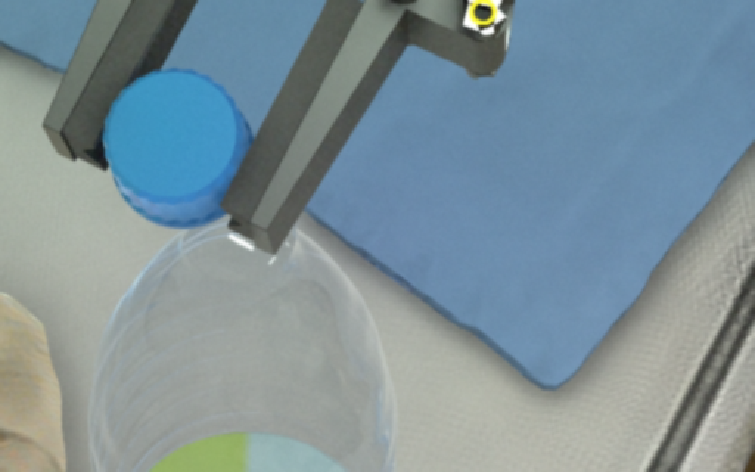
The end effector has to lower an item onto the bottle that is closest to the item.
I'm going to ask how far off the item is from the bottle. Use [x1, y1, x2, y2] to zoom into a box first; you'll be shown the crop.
[0, 0, 400, 400]
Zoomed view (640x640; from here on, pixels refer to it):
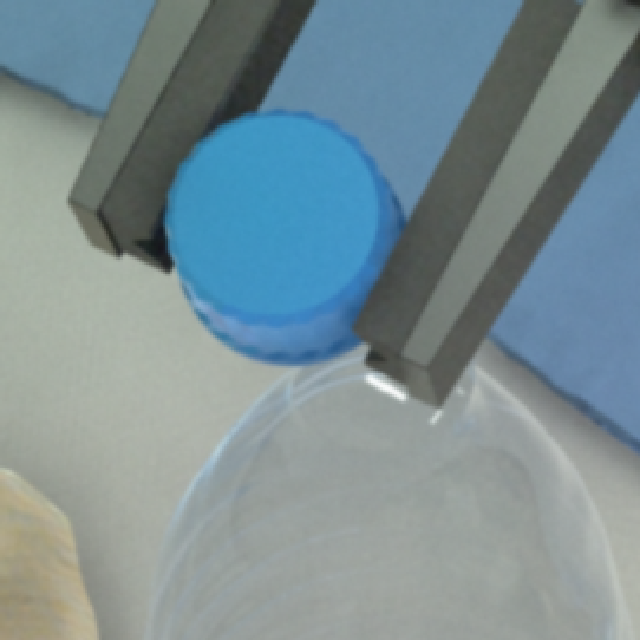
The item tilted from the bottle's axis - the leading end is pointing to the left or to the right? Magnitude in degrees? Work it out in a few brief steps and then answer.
Leading end at [294, 253]
20 mm back along its center line: [276, 215]
If it were straight, that would be at [291, 178]
The difference has a component of 15.4 px to the left
At about 7.35 px/mm, that's 15.4 / 7.35 = 2.1 mm
Its tail end leans asin(2.1 / 20) = 6° that way, so its leading end points to the right
Answer: 6 degrees right
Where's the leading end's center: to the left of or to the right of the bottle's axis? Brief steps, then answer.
Leading end at [294, 253], bottle at [382, 368]
Gap along the axis ≈ 8.5 mm
Pushed straight on, it lands at [296, 284]
Its miss has a component of 83.1 px to the left
Scale that way ≈ 7.07 px/mm
Offset = 83.1 / 7.07 = 11.8 mm
Answer: left
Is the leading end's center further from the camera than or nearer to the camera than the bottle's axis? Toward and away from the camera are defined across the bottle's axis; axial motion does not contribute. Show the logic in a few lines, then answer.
Leading end at [294, 253], bottle at [382, 368]
Gap along the axis ≈ 8.5 mm
Pushed straight on, it lands at [296, 284]
Its miss has a component of 87.1 px further from the camera
Scale that way ≈ 6.11 px/mm
Offset = 87.1 / 6.11 = 14.3 mm
Answer: further
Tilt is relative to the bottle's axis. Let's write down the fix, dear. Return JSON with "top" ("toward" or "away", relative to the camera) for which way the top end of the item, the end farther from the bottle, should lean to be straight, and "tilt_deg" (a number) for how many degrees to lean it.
{"top": "away", "tilt_deg": 16}
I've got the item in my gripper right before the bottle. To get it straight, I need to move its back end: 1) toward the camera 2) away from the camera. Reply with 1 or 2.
2
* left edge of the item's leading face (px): [179, 260]
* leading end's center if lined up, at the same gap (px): [382, 338]
